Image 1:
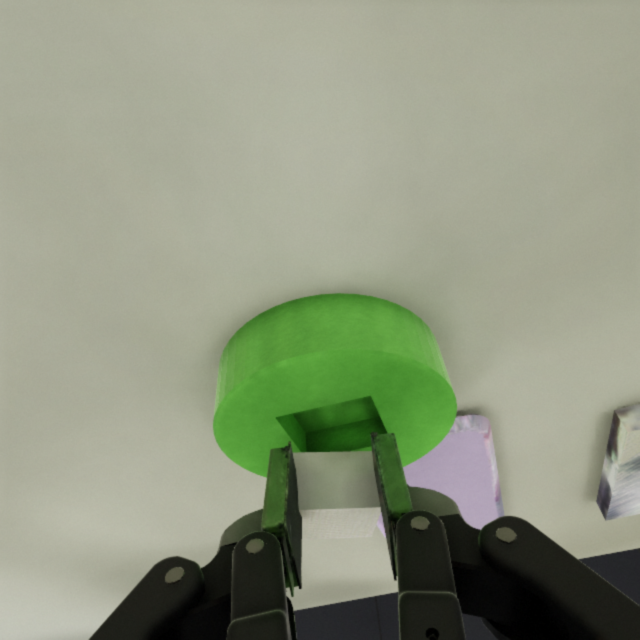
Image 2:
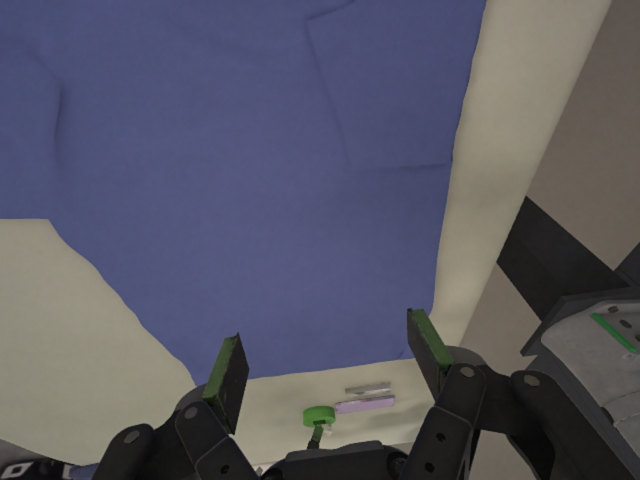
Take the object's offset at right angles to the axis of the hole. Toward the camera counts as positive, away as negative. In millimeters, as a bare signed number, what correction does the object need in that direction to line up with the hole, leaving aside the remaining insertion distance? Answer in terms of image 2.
6.2

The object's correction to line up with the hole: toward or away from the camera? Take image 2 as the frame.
Toward

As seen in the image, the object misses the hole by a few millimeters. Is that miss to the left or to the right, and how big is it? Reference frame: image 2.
To the right, 13.1 mm

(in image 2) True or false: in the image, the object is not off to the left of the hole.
True
